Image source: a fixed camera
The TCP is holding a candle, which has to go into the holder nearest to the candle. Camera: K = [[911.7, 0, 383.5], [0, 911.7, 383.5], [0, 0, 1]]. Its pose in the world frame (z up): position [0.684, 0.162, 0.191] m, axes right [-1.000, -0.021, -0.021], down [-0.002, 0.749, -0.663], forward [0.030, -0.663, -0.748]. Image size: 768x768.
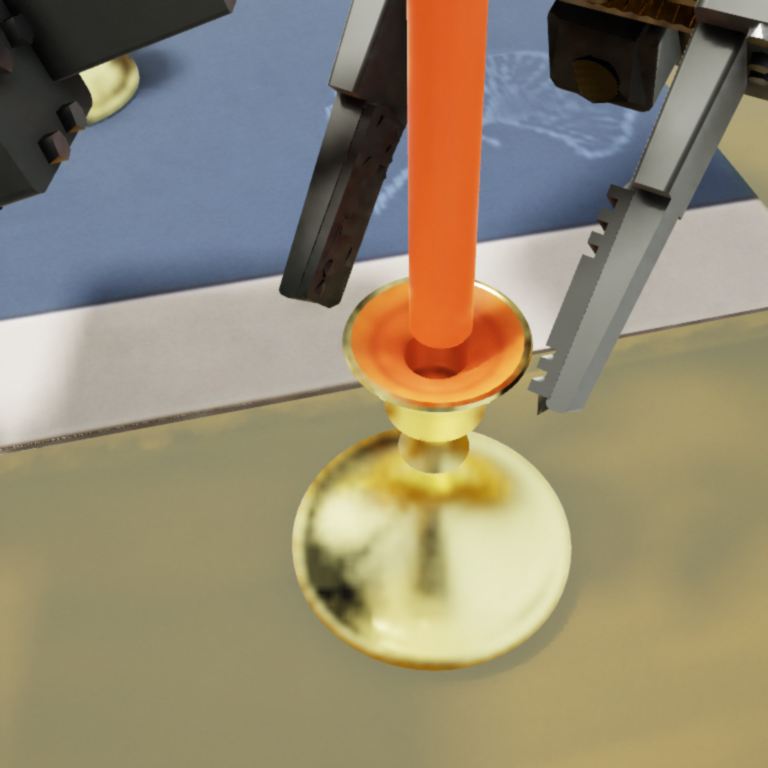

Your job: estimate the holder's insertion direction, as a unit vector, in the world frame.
[0.00, 0.00, -1.00]
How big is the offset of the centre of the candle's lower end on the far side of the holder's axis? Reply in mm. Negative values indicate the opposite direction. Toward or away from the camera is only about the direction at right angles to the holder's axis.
0
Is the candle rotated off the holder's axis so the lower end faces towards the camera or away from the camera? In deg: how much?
towards, 5°
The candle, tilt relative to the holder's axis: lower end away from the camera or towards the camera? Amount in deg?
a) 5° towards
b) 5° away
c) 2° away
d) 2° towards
a
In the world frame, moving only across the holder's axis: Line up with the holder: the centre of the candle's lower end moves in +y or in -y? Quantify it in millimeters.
0 mm
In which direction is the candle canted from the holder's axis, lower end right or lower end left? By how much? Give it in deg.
right, 1°
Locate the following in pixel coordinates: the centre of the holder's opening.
(437, 336)
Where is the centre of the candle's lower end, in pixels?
(440, 330)
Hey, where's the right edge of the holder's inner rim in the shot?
(521, 338)
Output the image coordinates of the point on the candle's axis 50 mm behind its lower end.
(446, 65)
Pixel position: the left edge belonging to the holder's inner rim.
(354, 333)
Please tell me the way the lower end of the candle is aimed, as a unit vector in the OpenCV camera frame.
[0.03, 0.73, 0.68]
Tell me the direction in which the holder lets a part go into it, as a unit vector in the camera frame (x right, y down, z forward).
[0.02, 0.66, 0.75]
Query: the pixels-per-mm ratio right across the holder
5.4
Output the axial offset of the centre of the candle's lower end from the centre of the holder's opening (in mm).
1 mm
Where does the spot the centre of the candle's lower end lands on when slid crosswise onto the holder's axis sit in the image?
(437, 330)
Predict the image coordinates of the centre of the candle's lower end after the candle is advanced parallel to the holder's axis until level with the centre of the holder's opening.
(440, 335)
